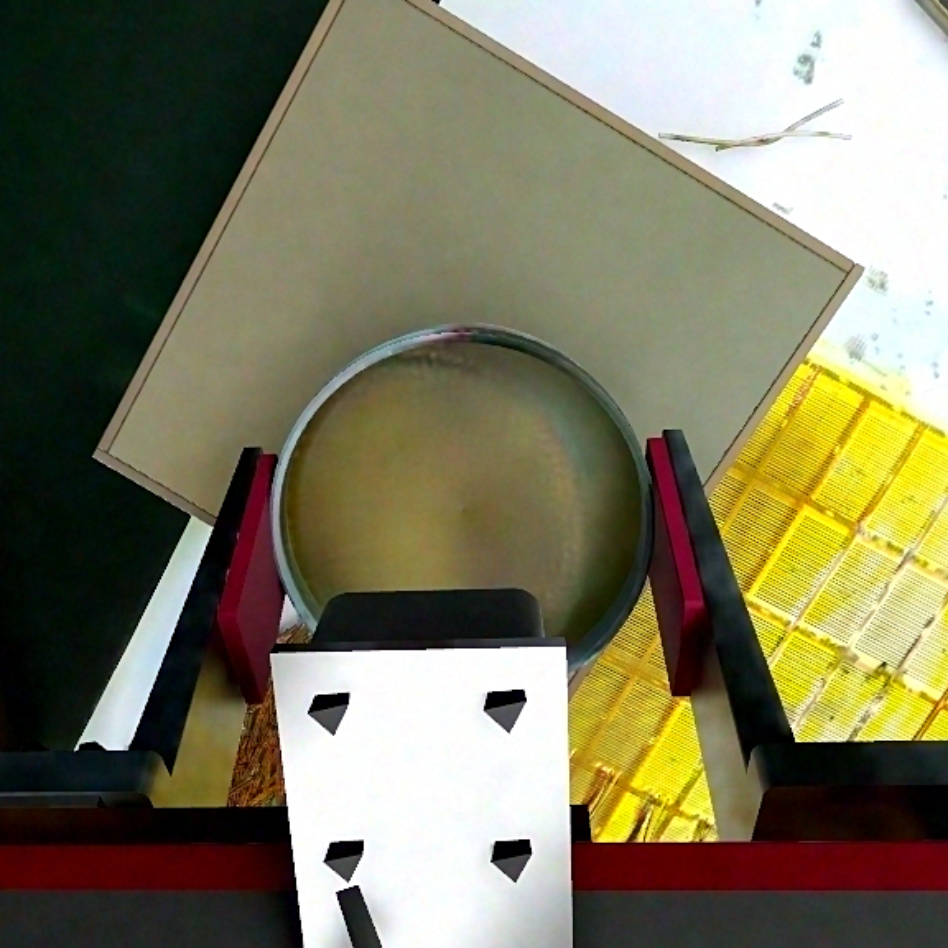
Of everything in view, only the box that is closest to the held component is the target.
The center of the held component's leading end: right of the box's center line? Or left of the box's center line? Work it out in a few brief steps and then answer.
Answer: Leading end at (465, 490), box at (459, 367)
Gap along the axis ≈ 32.8 mm
Pushed straight on, it lands at (469, 462)
Its miss has a component of 10.3 px right
Scale that way ≈ 4.15 px/mm
Offset = 10.3 / 4.15 = 2.5 mm
Answer: Right
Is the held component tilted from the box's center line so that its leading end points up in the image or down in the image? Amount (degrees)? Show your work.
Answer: Leading end at (465, 490)
20 mm back along its center line: (461, 515)
If it were straight, that would be at (461, 513)
The difference has a component of 2.2 px down in the image
At about 5.14 px/mm, that's 2.2 / 5.14 = 0.4 mm
Its rear end leans asin(0.4 / 20) = 1° that way, so its leading end points up in the image
Answer: 1 degree up
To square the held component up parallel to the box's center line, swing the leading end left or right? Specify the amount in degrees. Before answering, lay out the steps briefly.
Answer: Leading end at (465, 490)
20 mm back along its center line: (461, 515)
If it were straight, that would be at (461, 513)
The difference has a component of 0.4 px left
At about 5.29 px/mm, that's 0.4 / 5.29 = 0.1 mm
Its rear end leans asin(0.1 / 20) = 0° that way
Answer: 0 degrees
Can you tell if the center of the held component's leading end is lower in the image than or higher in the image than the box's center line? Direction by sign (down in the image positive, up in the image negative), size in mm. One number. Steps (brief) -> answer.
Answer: Leading end at (465, 490), box at (459, 367)
Gap along the axis ≈ 32.8 mm
Pushed straight on, it lands at (469, 462)
Its miss has a component of 95.1 px down in the image
Scale that way ≈ 4.12 px/mm
Offset = 95.1 / 4.12 = 23.1 mm
Answer: +23.1
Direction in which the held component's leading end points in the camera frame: [0.08, -0.21, 0.97]
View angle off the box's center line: 5 degrees
